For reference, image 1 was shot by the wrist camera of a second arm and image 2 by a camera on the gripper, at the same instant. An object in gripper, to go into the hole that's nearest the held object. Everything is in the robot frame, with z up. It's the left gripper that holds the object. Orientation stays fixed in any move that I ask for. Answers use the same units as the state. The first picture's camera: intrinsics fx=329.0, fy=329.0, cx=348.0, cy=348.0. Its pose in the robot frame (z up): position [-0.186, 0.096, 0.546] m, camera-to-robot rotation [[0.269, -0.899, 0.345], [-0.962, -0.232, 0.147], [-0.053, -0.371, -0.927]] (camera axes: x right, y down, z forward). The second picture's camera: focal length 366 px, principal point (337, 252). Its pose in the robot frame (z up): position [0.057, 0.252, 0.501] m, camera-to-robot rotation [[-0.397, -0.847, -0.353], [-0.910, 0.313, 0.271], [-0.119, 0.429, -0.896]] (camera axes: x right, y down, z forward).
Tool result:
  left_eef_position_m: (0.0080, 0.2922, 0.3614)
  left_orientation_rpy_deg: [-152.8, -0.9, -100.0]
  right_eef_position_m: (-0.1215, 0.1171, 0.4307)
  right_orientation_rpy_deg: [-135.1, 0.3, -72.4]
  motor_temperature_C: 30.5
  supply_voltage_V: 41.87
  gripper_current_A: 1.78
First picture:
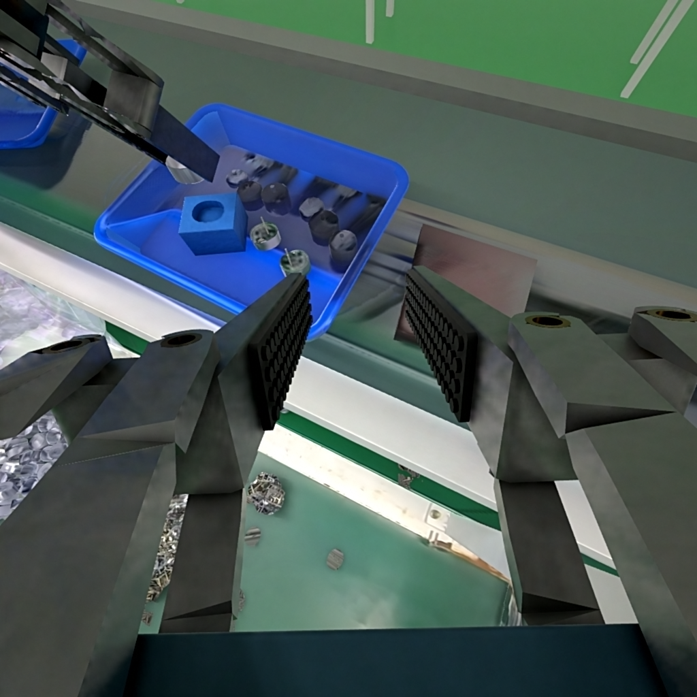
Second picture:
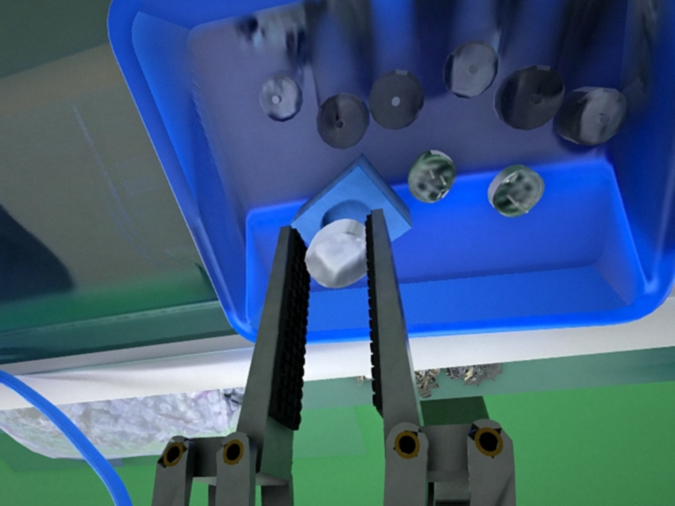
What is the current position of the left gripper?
(0.0080, 0.2922, 0.3614)

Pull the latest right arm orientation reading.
[-135.1, 0.3, -72.4]
